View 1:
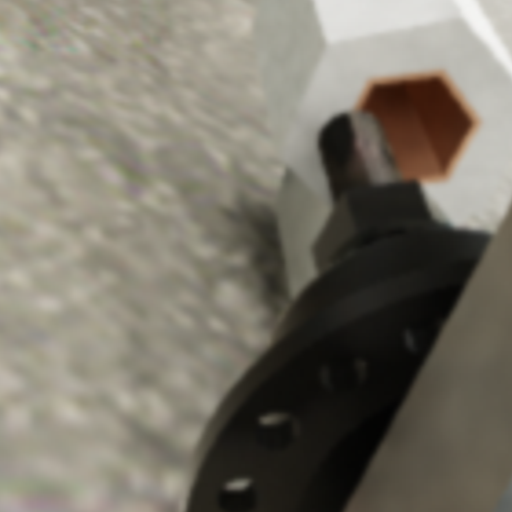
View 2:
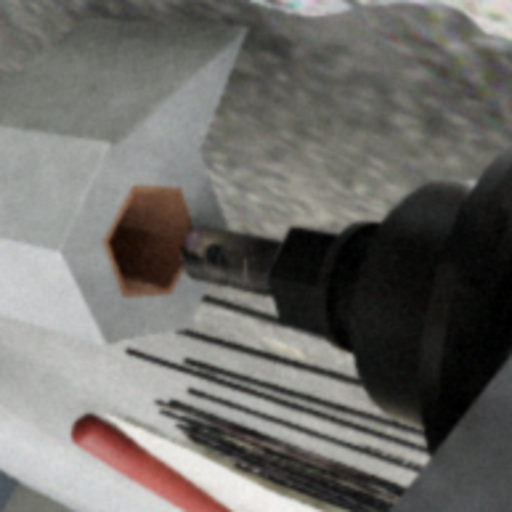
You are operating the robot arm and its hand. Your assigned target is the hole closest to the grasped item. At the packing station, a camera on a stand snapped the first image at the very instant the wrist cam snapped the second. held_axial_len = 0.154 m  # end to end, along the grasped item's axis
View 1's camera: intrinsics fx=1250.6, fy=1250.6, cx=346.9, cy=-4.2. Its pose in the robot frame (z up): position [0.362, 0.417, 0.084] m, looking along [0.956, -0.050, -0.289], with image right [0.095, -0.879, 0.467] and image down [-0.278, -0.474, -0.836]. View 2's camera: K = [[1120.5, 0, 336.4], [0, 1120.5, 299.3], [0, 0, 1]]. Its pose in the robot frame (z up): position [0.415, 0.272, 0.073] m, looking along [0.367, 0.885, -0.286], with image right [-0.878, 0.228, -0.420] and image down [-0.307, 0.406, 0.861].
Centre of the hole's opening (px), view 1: (409, 131)
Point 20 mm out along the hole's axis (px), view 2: (262, 266)
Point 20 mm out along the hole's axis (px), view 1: (449, 230)
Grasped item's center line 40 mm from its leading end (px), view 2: (435, 303)
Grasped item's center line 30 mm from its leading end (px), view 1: (405, 303)
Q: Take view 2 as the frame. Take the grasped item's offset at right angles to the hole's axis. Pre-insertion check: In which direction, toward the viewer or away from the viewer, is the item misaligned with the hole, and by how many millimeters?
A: Away from the viewer, 7.1 mm
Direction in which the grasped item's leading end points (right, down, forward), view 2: [-0.77, -0.18, 0.61]
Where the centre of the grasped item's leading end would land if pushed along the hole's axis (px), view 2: (189, 250)
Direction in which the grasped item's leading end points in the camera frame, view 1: [-0.17, -0.40, 0.90]
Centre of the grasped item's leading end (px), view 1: (350, 136)
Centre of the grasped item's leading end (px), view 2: (196, 251)
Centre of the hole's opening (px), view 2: (152, 241)
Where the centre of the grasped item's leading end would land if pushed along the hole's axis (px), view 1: (348, 129)
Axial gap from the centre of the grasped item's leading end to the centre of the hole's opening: 1.5 mm
